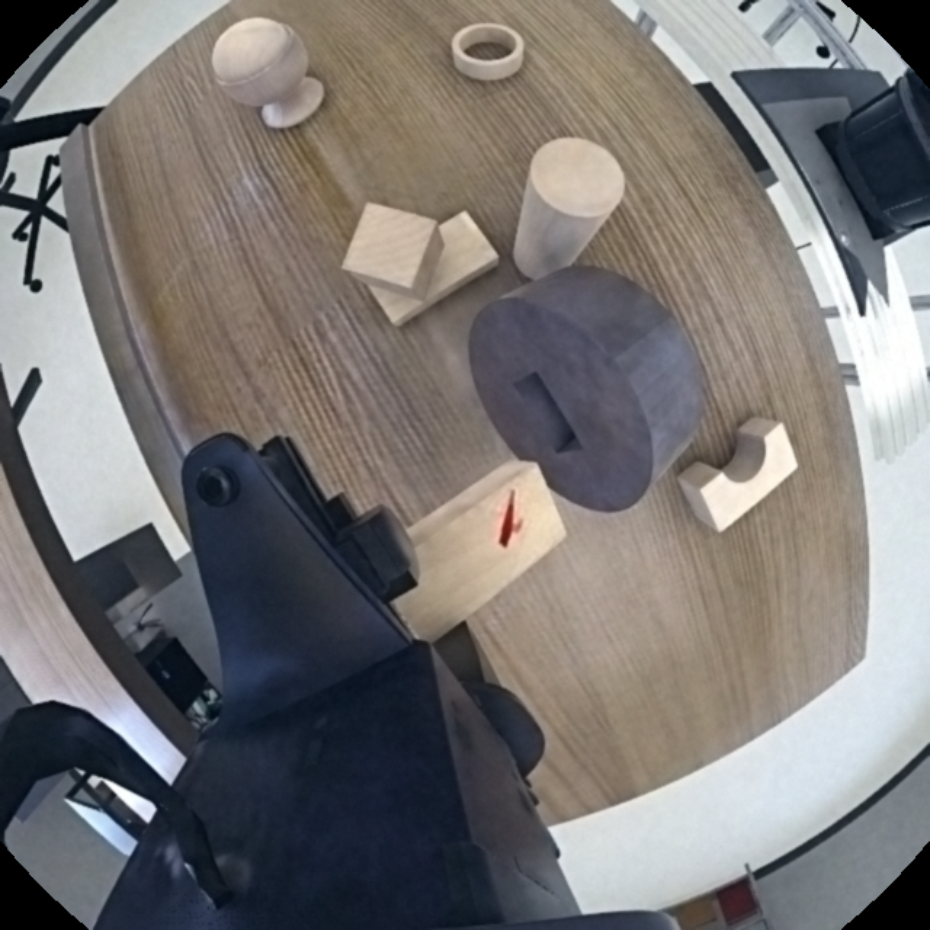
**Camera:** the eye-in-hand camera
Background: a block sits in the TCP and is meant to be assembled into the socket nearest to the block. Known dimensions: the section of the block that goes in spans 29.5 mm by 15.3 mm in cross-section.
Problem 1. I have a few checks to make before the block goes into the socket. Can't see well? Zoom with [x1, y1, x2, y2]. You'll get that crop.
[340, 280, 740, 680]
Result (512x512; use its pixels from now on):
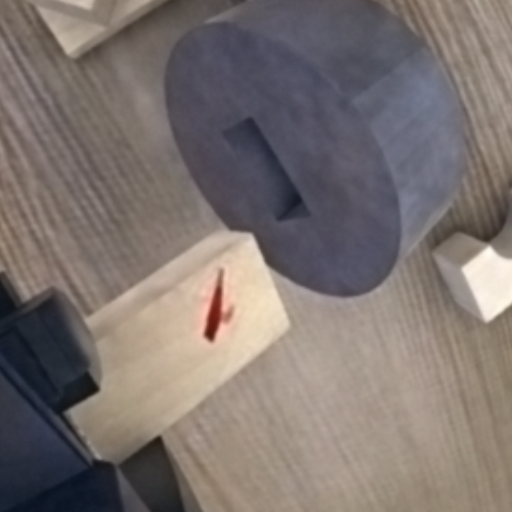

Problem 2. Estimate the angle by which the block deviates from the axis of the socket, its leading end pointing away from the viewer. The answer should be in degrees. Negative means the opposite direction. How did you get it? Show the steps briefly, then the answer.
If it were straight, the block would be seen about 66° from end-on
It's seen about 62° from end-on
Its tail end leans 66 - 62 = 4° toward the viewer, so its leading end points away from the viewer
Answer: 4

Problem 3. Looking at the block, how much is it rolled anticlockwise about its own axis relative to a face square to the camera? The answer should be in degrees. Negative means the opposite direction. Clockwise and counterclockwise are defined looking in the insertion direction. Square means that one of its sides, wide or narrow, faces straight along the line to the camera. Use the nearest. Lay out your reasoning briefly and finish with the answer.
Across its leading end, its midline runs from (235, 229) to (274, 321)
Square to the camera, that would run from (222, 233) to (289, 321)
So it's rolled about 29° clockwise
Answer: -29

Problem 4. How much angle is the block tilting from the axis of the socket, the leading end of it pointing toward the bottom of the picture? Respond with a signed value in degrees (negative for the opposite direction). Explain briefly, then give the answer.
Leading end at (256, 277)
50 mm back along its center line: (103, 391)
If it were straight, that would be at (106, 399)
The difference has a component of 9.0 px toward the top of the picture
At about 4.2 px/mm, that's 9.0 / 4.2 = 2.1 mm
Its tail end leans asin(2.1 / 50) = 2° that way, so its leading end points toward the bottom of the picture
Answer: 2

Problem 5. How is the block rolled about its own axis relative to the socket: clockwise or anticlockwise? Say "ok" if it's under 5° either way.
clockwise

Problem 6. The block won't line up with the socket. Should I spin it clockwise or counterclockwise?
Spin it 10° counterclockwise.

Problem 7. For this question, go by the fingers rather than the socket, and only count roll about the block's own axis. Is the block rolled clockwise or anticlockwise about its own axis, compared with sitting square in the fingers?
clockwise

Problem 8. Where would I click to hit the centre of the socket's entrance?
(265, 172)

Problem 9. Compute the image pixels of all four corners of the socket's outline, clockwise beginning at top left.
(221, 132), (251, 115), (312, 216), (277, 221)

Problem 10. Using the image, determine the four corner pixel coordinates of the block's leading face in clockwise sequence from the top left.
(218, 228), (253, 230), (293, 326), (257, 316)

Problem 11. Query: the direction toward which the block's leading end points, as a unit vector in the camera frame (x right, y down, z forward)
[0.77, -0.51, 0.38]

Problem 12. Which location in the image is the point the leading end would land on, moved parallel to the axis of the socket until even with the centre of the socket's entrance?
(313, 227)

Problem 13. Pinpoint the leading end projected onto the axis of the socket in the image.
(205, 217)
